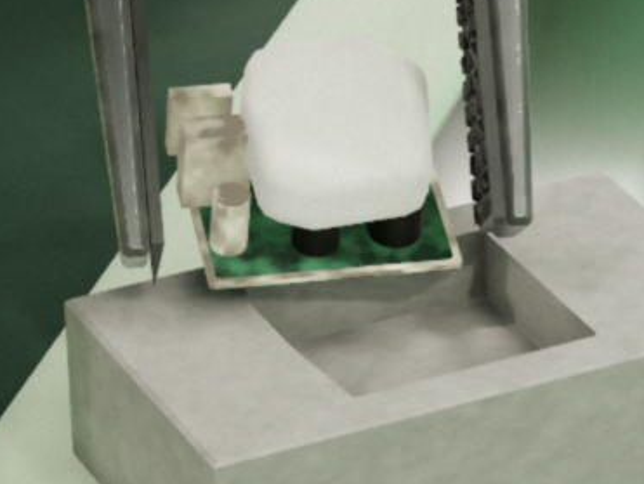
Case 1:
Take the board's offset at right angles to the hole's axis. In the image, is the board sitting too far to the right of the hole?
No

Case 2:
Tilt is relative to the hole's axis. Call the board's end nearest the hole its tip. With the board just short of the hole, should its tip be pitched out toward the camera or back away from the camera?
Out toward the camera

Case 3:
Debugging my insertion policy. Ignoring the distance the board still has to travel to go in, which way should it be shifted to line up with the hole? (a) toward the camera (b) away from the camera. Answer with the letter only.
a

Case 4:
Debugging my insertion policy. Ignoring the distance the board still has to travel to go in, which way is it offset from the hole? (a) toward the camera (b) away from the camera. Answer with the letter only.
b

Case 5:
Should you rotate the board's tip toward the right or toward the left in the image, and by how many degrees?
Toward the right, 5°

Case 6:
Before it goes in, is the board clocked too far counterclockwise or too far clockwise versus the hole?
clockwise

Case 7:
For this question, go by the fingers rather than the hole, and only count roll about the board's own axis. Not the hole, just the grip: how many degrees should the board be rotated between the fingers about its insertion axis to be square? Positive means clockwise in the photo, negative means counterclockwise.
6°

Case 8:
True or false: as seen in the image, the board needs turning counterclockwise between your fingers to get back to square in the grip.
False
